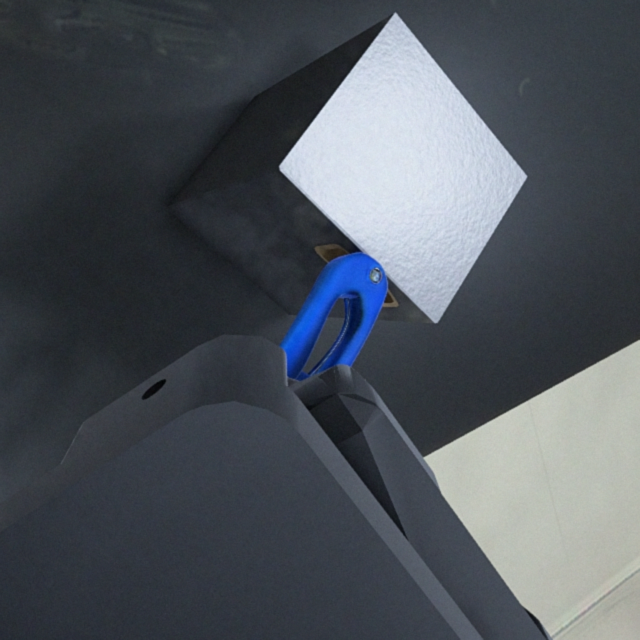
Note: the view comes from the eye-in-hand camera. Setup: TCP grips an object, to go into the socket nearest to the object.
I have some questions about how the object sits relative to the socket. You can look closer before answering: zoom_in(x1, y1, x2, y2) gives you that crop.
zoom_in(210, 130, 510, 430)
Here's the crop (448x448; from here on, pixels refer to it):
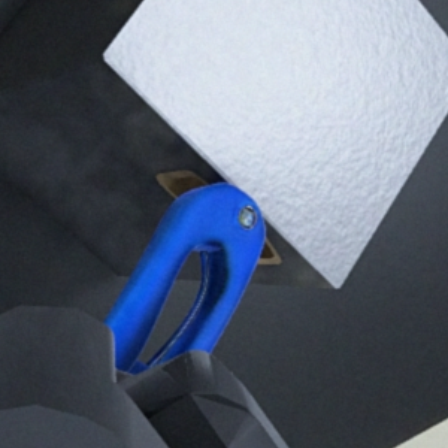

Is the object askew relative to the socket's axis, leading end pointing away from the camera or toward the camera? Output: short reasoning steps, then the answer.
If it were straight, the object would be seen about 68° from end-on
It's seen about 61° from end-on
Its tail end leans 68 - 61 = 7° toward the camera, so its leading end points away from the camera
Answer: Away

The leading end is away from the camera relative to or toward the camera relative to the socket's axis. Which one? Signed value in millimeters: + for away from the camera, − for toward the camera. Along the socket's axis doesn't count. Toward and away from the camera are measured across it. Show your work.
Leading end at (237, 196), socket at (222, 219)
Gap along the axis ≈ 0.9 mm
Pushed straight in, it lands at (240, 192)
Its miss has a component of 31.4 px toward the camera
Scale that way ≈ 2.05 px/mm
Offset = 31.4 / 2.05 = 15.3 mm
Answer: -15.3

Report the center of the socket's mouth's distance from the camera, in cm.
19.6 cm

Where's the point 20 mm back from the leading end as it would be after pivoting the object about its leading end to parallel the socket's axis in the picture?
(176, 287)

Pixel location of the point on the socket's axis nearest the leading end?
(220, 222)
